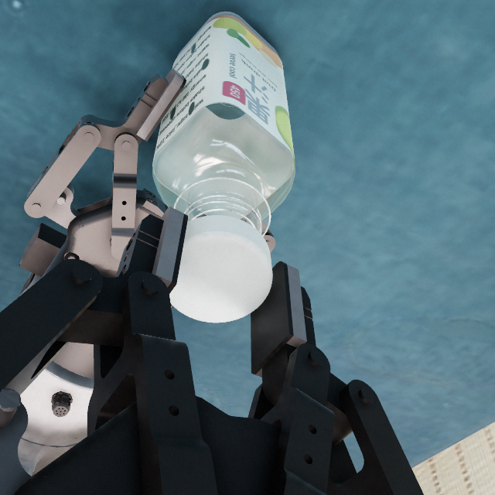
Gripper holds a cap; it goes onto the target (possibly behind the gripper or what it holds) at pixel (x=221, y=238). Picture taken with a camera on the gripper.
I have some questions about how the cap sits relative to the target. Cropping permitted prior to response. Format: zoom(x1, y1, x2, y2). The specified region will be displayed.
zoom(100, 120, 360, 380)
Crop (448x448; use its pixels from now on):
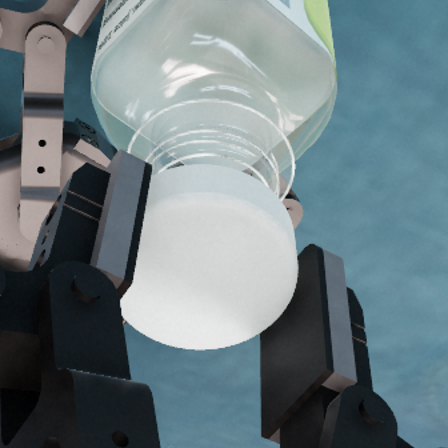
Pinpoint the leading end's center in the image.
(201, 245)
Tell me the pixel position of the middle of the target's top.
(209, 204)
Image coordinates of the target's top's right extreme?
(273, 207)
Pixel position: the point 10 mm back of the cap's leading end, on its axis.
(202, 273)
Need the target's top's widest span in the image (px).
128 px
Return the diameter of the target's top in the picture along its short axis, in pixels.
96 px
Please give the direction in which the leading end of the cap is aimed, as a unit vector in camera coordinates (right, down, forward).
[-0.06, -0.54, 0.84]
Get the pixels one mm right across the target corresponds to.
4.0
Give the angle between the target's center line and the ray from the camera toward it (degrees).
41.3 deg
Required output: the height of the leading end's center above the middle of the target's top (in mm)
36 mm
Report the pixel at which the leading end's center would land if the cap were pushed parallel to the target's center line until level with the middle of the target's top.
(207, 140)
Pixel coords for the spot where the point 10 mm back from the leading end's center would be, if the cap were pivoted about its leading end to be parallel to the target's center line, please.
(199, 279)
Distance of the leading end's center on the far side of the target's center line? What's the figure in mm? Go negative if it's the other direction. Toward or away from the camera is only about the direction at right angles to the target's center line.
-20
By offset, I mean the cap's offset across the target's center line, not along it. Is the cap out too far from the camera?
No
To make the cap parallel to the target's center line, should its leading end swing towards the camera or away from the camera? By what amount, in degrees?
Towards, 9.5 deg
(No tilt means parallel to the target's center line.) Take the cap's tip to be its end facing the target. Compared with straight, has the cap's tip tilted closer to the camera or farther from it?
Farther from the camera.
